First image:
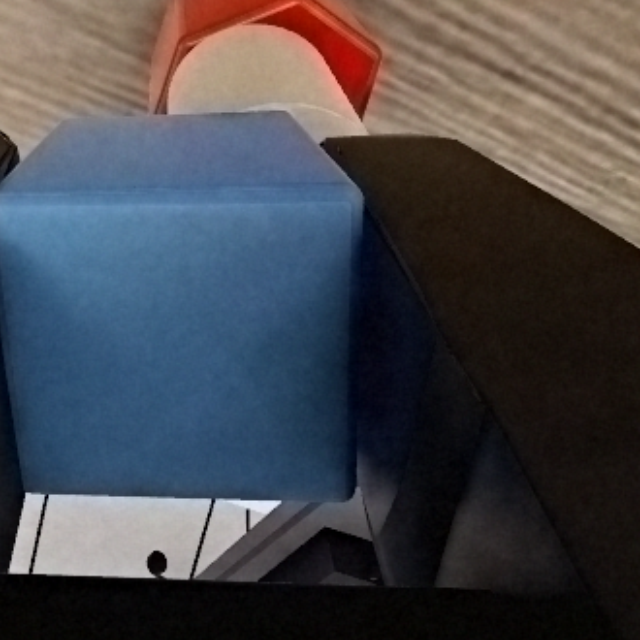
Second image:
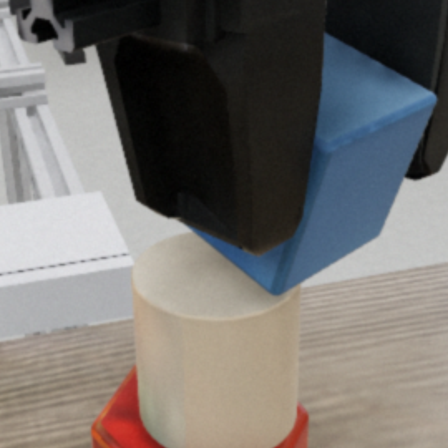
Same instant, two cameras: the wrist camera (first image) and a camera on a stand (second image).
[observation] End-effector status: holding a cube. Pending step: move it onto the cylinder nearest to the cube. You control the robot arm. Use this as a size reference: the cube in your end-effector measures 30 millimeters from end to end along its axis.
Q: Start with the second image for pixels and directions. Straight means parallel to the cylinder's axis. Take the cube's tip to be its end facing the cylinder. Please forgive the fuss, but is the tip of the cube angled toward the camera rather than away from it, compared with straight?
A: No

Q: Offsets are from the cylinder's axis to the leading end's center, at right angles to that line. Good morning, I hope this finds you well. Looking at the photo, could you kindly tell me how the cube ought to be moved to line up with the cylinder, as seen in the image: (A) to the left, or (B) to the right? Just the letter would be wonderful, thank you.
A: A

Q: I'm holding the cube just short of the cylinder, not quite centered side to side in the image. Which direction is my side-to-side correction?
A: Leftward.

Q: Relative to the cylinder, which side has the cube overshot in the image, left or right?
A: Right

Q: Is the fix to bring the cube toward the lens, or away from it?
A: Toward the lens, 9.6 mm.

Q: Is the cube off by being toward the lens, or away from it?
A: Away from the lens, 9.6 mm.

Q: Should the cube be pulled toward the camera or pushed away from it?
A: pulled

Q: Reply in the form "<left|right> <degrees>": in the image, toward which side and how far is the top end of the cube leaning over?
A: right 13

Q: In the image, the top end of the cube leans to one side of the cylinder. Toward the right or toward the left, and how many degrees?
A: Toward the right, 13°
